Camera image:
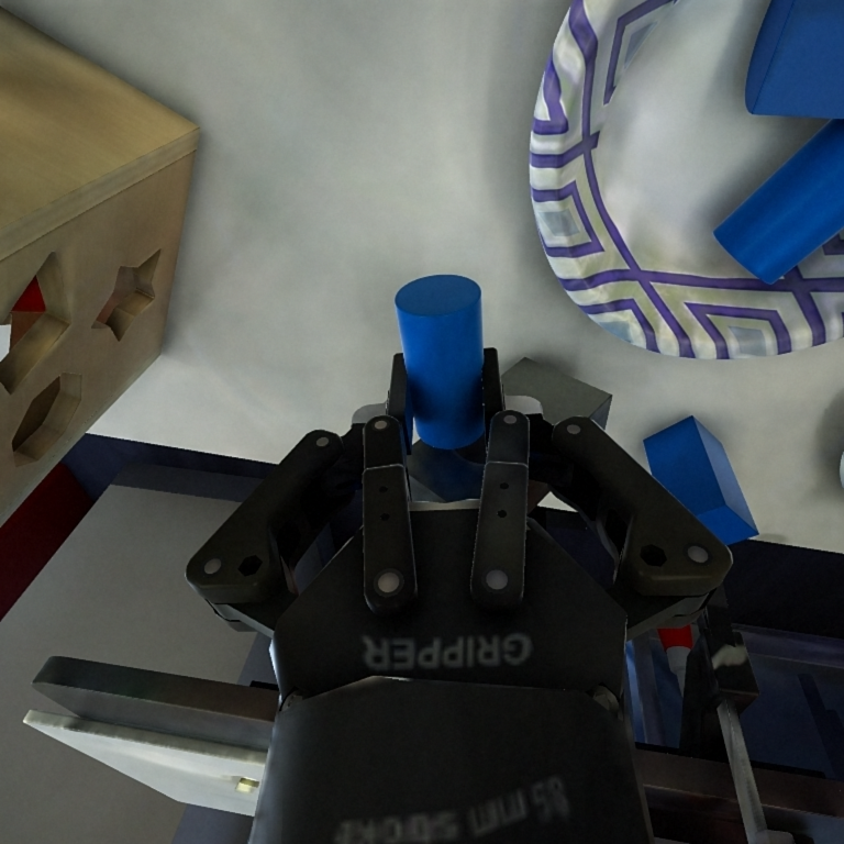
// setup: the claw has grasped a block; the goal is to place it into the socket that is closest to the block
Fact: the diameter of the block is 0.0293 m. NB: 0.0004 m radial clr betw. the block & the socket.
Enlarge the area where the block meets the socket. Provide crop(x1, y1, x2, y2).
crop(290, 260, 560, 530)
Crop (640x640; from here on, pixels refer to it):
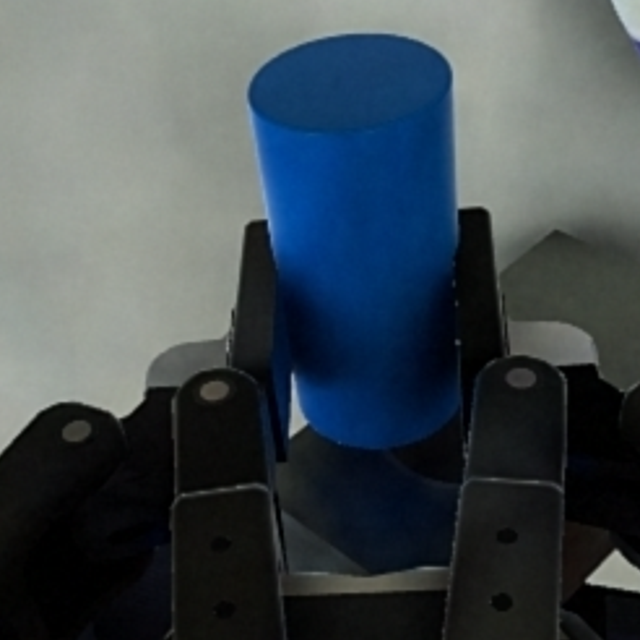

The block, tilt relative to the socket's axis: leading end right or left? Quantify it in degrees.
right, 1 degree

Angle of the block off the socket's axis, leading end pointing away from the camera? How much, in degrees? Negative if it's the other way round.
-1

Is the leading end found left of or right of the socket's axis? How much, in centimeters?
left, 1.48 cm

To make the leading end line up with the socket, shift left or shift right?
right
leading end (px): [380, 390]
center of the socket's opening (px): [464, 421]
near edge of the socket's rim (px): [469, 484]
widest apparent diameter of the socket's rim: 167 px
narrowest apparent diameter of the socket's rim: 118 px
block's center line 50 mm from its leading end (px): [355, 140]
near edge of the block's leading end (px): [380, 450]
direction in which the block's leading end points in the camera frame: [0.11, 0.74, 0.67]
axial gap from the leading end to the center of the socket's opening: 0.96 cm
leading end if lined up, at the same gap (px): [464, 383]
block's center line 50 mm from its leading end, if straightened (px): [361, 143]
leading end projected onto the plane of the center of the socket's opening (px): [383, 428]
